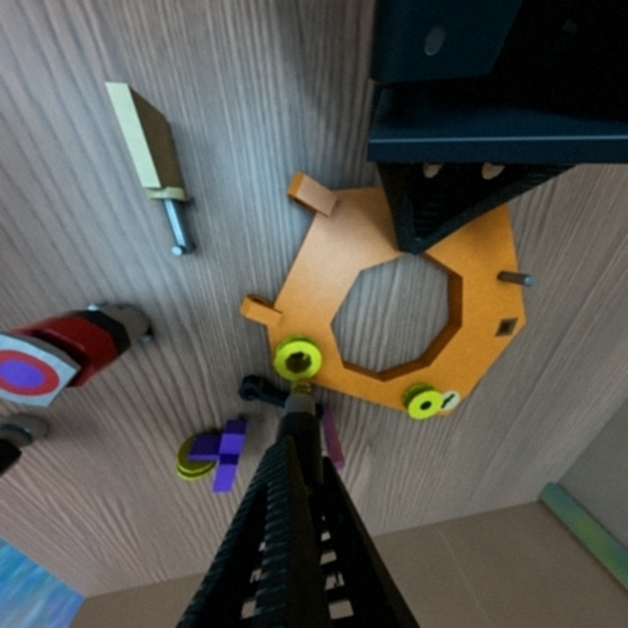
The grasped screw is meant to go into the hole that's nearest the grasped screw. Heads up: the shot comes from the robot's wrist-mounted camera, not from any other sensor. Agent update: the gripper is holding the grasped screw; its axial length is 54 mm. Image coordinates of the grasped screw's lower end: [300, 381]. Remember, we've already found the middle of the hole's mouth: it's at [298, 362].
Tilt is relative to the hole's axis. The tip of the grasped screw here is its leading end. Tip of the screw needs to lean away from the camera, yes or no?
Yes

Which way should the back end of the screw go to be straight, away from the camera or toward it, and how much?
Toward the camera, 5 degrees.

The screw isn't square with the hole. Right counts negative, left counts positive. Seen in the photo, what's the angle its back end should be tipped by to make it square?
-6°

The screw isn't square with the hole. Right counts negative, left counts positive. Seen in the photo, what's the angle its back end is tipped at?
6°
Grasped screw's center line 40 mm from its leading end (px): [298, 451]
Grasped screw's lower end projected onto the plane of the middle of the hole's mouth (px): [299, 362]
